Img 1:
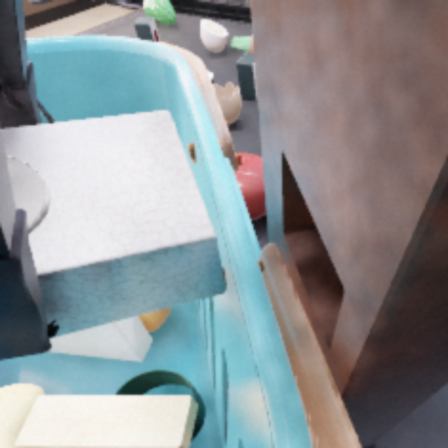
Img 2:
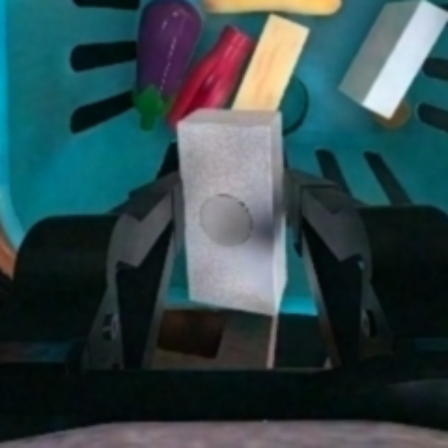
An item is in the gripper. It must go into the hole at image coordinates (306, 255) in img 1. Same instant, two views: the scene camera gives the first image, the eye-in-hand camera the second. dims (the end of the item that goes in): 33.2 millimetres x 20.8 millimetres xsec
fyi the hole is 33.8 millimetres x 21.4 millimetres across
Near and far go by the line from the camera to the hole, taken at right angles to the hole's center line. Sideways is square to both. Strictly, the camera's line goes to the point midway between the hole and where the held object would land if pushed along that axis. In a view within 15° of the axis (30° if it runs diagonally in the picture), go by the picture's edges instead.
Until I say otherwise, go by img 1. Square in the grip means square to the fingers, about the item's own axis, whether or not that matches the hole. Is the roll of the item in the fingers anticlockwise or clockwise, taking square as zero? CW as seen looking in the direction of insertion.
clockwise
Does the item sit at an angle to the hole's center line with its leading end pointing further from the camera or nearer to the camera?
further
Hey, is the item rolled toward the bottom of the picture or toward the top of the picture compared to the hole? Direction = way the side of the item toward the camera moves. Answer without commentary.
down
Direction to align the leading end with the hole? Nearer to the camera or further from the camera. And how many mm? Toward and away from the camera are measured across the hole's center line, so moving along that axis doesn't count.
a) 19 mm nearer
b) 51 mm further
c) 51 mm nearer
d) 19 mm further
a
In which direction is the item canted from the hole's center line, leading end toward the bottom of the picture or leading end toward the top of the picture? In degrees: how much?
1° up
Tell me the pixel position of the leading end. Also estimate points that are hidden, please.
(200, 207)
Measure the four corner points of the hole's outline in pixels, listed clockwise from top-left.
(281, 147), (345, 290), (329, 351), (283, 233)
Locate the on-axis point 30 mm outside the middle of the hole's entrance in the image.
(150, 289)
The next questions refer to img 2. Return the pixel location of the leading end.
(239, 290)
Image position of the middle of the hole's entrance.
(179, 330)
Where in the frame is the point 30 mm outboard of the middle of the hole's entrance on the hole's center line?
(179, 257)
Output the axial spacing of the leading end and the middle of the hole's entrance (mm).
17
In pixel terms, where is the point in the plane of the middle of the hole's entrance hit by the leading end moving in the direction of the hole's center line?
(237, 332)
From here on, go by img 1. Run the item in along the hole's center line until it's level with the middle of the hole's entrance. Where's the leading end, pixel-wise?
(275, 194)
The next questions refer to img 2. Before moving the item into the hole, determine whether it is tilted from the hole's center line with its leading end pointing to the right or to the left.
right
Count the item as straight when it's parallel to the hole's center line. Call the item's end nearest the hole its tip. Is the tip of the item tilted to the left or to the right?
The tip is tilted to the right.
